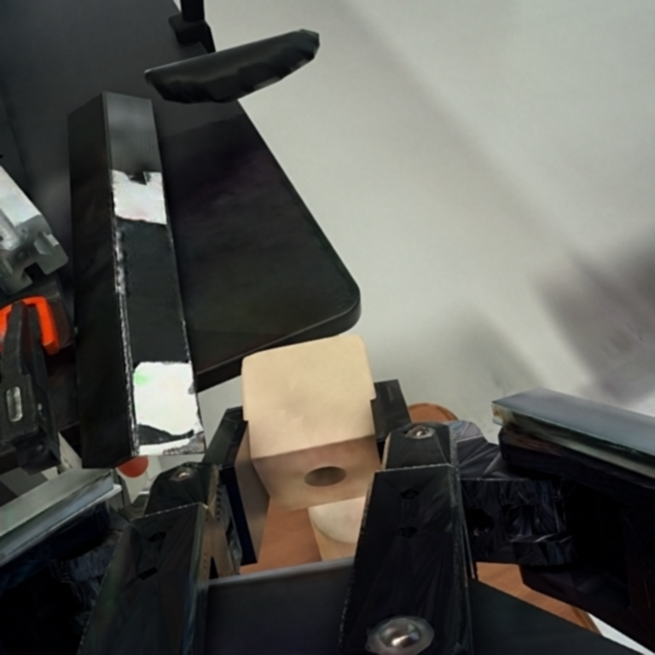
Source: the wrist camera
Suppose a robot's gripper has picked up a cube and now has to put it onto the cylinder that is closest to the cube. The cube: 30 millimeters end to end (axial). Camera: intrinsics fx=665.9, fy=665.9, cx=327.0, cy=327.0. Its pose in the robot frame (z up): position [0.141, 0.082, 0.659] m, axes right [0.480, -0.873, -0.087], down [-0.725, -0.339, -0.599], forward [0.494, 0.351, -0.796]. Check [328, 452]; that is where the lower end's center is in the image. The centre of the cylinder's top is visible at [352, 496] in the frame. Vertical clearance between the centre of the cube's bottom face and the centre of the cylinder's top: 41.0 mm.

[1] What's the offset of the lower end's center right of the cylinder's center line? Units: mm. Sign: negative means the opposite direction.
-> -4.7
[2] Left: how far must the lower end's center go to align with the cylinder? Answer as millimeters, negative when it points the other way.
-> -4.7
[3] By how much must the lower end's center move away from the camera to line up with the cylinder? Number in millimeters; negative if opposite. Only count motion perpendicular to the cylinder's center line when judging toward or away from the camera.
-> +4.5
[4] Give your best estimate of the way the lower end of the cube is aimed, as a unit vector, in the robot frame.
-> [0.03, -0.07, -1.00]
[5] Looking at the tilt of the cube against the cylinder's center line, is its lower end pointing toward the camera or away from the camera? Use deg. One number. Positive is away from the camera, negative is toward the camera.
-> -1
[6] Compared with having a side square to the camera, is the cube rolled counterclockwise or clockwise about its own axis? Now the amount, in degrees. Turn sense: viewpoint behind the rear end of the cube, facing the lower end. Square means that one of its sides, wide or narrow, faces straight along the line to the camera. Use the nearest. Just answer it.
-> clockwise, 10°
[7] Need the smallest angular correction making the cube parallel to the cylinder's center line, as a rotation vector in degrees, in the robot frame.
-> [4, 2, 0]
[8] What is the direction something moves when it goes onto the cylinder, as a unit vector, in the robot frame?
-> [0.00, 0.00, -1.00]
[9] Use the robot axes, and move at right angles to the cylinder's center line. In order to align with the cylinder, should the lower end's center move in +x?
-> yes
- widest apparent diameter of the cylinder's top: 93 px
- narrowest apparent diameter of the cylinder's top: 88 px
